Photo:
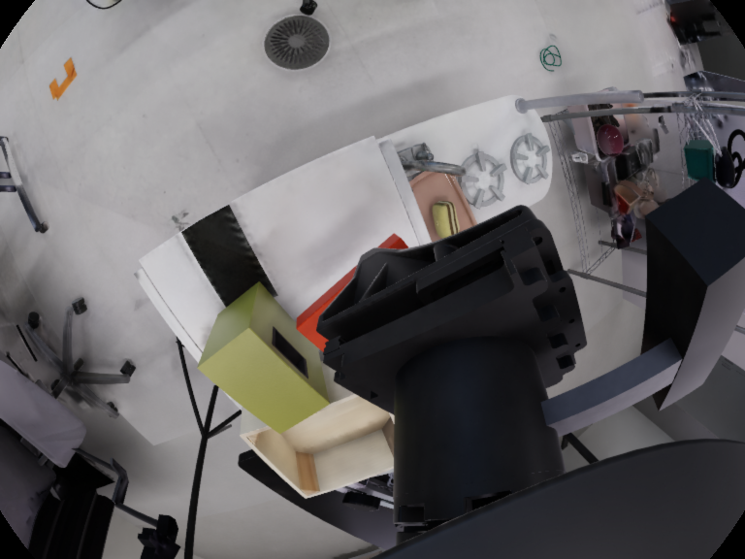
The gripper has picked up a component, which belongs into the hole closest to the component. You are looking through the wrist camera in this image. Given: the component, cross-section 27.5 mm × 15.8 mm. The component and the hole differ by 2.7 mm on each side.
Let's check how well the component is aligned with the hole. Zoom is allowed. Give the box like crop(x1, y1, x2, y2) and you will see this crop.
crop(220, 290, 320, 390)
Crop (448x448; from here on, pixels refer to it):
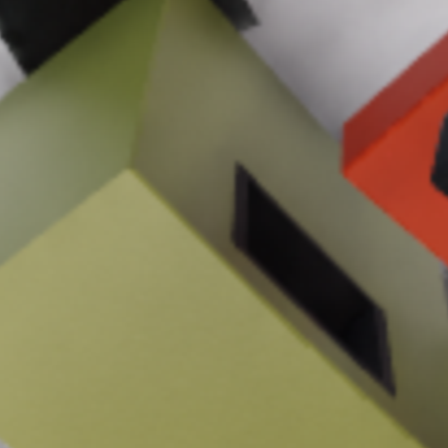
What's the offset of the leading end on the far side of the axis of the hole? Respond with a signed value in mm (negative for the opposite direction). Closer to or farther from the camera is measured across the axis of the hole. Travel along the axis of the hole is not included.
0
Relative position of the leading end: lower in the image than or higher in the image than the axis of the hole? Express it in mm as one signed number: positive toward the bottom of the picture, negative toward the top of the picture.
-2
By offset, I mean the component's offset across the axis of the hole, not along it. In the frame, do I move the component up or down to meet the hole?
down
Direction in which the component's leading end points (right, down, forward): [-0.76, 0.65, 0.07]
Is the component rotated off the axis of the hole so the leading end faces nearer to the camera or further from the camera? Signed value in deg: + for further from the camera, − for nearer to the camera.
5
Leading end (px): (401, 203)
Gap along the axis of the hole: 19 mm
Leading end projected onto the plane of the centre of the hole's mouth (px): (308, 269)
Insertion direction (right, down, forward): [-0.81, 0.58, -0.01]
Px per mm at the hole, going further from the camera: 2.1
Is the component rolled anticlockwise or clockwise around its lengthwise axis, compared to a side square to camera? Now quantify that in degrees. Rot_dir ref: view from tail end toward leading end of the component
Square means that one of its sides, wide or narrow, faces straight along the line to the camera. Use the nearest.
Anticlockwise, 24 degrees
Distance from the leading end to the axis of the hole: 2 mm
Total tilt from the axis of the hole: 7 degrees
